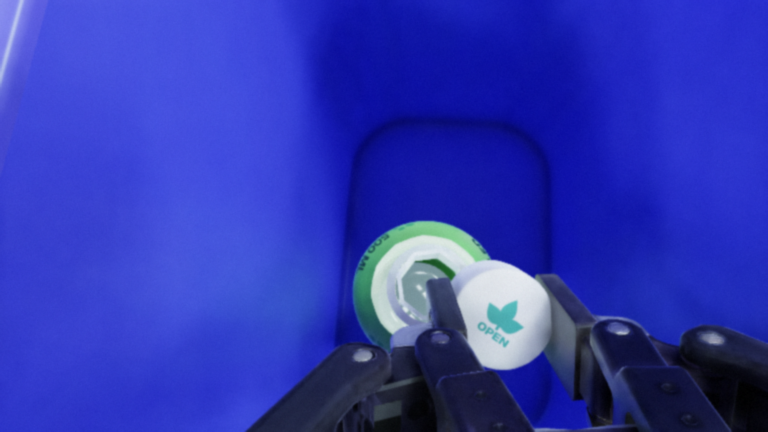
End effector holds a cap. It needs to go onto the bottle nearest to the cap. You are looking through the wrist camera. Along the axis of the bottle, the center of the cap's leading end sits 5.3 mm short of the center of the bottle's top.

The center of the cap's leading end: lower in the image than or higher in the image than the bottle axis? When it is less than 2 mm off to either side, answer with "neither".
lower

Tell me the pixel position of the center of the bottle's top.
(431, 283)

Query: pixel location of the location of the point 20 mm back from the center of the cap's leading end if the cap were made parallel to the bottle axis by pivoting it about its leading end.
(500, 304)

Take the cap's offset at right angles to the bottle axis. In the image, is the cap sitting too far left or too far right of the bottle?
Right

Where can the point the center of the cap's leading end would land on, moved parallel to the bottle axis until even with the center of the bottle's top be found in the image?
(486, 306)

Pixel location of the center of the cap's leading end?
(489, 305)

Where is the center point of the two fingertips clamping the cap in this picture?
(491, 304)

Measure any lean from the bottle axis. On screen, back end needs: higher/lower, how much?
Higher, 12°

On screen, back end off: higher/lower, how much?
Lower, 12°

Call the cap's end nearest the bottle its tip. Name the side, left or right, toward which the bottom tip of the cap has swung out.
left

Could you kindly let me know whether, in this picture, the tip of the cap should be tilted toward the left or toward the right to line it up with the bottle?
The tip should be tilted toward the right.
